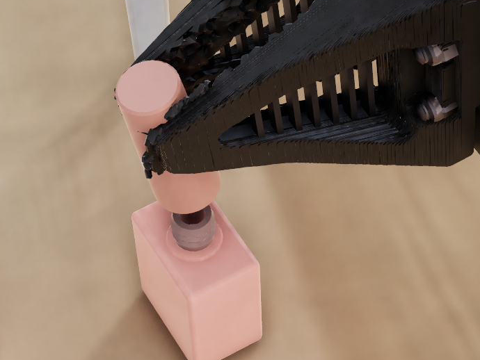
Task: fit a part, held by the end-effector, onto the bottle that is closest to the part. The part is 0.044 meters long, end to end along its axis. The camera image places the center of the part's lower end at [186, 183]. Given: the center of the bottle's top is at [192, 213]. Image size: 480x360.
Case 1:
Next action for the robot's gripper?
Swing the part's upper end 9 deg right and 4 deg away from the camera, pivoting on its leading end. Move the part 2 mm towards the camera. Then slide it straight on.

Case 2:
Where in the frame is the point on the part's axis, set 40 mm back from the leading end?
[151, 95]

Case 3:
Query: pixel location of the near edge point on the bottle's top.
[193, 230]

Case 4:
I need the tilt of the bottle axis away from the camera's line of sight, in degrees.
35 deg

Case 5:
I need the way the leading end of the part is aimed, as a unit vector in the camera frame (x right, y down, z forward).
[0.23, 0.55, 0.80]

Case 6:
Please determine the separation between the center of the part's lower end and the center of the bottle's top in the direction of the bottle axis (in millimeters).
10 mm

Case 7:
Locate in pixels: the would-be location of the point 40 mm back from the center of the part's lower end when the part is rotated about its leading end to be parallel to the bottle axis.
[177, 82]

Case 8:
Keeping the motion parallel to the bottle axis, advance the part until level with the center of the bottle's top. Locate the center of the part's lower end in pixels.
[189, 207]
